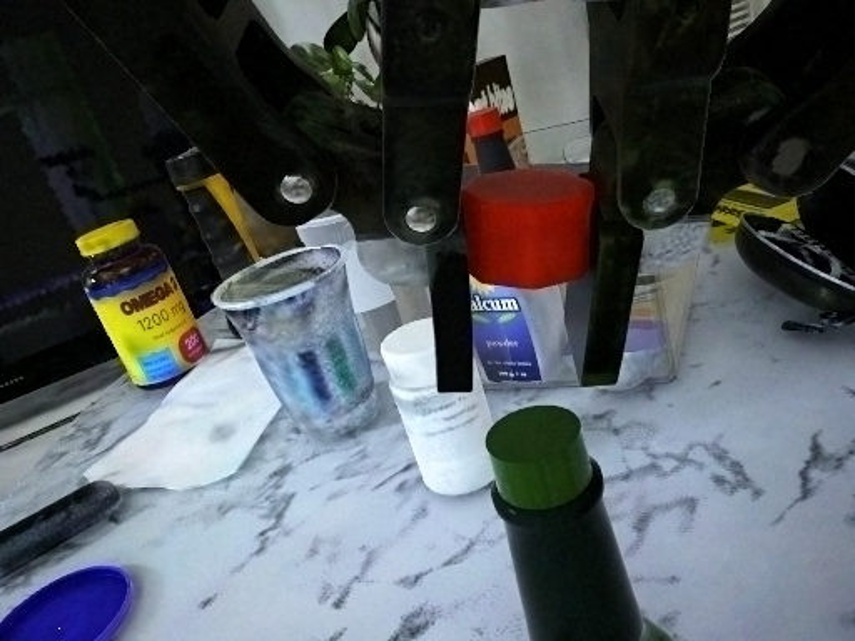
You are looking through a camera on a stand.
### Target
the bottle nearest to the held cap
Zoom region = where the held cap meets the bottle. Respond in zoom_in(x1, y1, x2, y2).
zoom_in(350, 80, 800, 530)
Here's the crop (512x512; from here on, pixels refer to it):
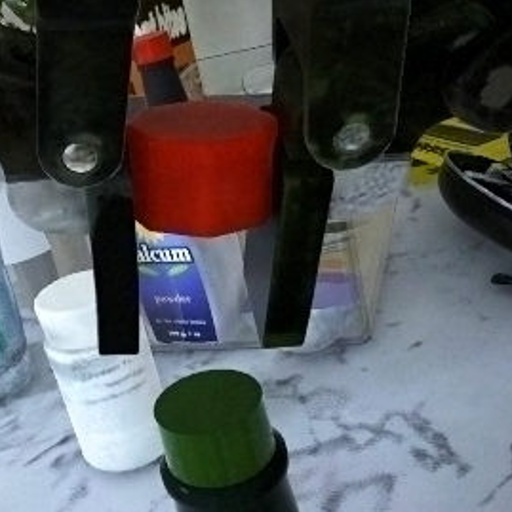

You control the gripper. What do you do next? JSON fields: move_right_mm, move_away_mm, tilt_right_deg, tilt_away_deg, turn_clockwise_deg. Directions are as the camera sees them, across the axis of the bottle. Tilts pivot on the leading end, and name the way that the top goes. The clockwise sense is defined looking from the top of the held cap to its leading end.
{"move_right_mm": -7.3, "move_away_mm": 1.2, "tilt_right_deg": -13, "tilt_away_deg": 3, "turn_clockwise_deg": 0}

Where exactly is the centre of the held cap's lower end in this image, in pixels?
(199, 206)

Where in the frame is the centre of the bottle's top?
(206, 400)

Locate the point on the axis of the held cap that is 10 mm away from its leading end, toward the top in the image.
(199, 147)

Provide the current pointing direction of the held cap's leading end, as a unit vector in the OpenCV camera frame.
[0.06, 0.89, 0.45]

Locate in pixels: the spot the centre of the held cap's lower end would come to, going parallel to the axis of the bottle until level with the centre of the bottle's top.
(247, 394)
